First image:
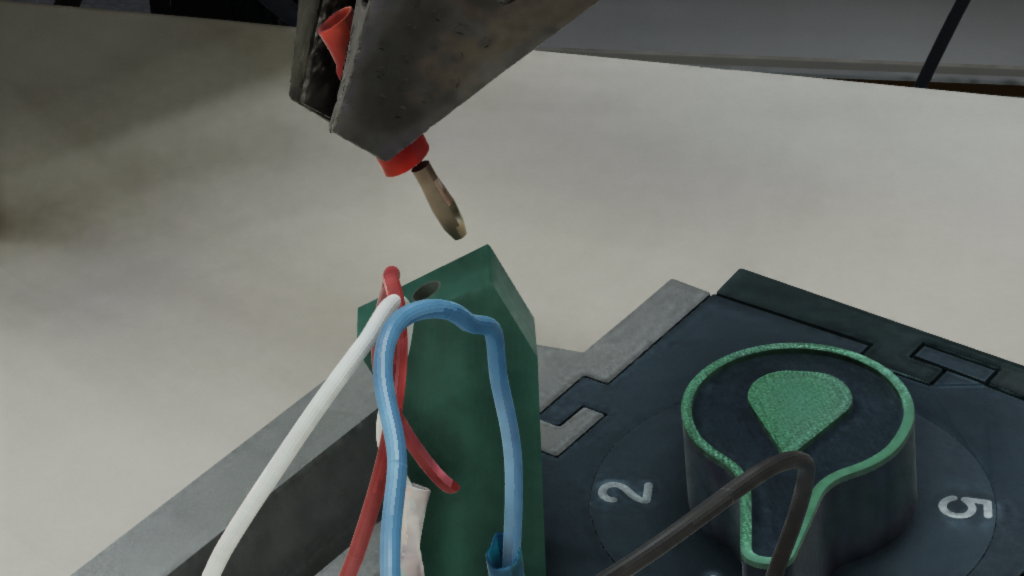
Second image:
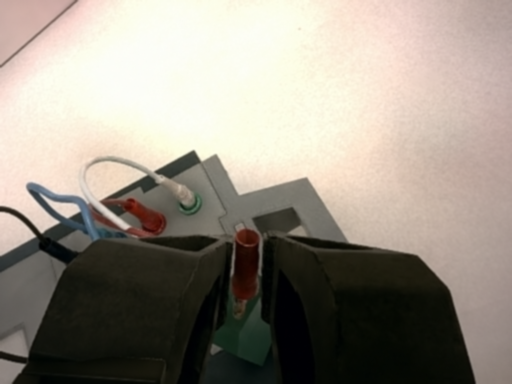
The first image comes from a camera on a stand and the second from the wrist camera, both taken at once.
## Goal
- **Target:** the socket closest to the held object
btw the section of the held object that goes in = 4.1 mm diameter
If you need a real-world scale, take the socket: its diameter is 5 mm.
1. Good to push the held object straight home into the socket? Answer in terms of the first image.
Not yet. Swing the held object's tail end 3 degrees left, pivoting on its leading end. Shift the held object 9.8 mm left and 1.7 mm towards the camera. Then guide it straight in.
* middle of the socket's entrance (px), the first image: (426,291)
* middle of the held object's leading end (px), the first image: (460,236)
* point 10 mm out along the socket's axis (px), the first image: (397,244)
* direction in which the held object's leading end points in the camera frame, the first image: [0.43, 0.80, 0.41]
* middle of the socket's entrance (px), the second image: (239,299)
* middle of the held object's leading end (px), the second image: (238,317)
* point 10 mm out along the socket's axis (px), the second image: (240,283)
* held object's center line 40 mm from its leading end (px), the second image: (244,248)
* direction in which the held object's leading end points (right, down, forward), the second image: [-0.07, 0.68, 0.73]
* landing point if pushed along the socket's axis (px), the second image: (237,323)
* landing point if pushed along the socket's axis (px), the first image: (473,257)
